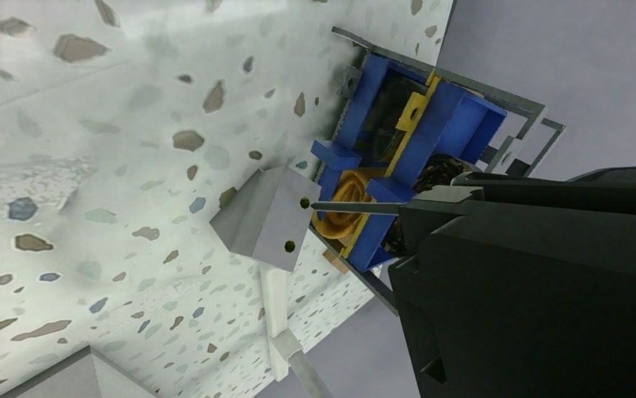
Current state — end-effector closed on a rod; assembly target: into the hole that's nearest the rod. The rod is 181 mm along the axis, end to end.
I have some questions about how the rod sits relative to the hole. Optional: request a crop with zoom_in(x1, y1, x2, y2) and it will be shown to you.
zoom_in(260, 160, 360, 260)
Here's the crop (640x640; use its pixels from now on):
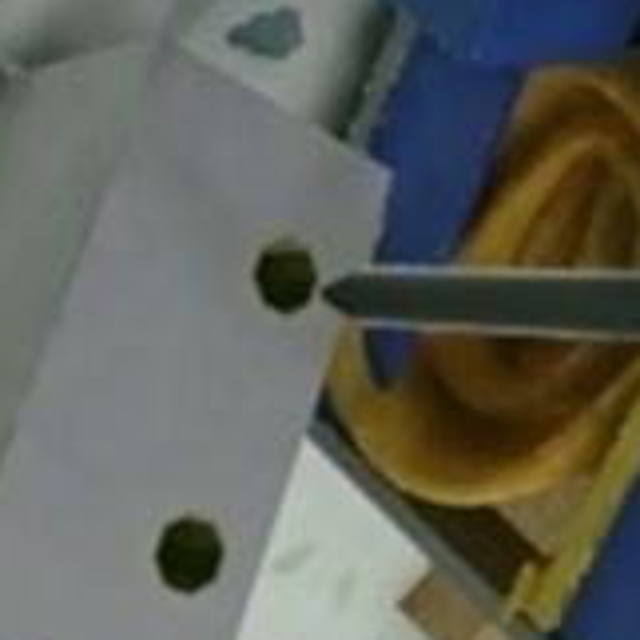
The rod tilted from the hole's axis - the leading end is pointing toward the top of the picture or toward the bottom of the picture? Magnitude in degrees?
3° up
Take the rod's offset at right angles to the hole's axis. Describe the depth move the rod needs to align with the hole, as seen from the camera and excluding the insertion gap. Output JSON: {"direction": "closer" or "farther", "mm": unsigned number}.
{"direction": "farther", "mm": 3.3}
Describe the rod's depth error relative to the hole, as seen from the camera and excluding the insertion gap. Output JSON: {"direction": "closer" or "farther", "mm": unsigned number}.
{"direction": "closer", "mm": 3.3}
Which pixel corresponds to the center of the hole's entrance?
(286, 276)
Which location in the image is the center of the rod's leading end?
(325, 294)
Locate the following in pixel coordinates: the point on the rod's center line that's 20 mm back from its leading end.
(436, 298)
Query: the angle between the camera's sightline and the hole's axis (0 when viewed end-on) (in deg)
34
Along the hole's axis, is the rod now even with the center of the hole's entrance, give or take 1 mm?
No
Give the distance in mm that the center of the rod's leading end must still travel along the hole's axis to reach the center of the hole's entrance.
12.6 mm
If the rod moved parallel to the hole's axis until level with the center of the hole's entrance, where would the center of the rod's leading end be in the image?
(265, 297)
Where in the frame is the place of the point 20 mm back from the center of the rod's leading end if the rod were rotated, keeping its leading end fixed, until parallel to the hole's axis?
(432, 288)
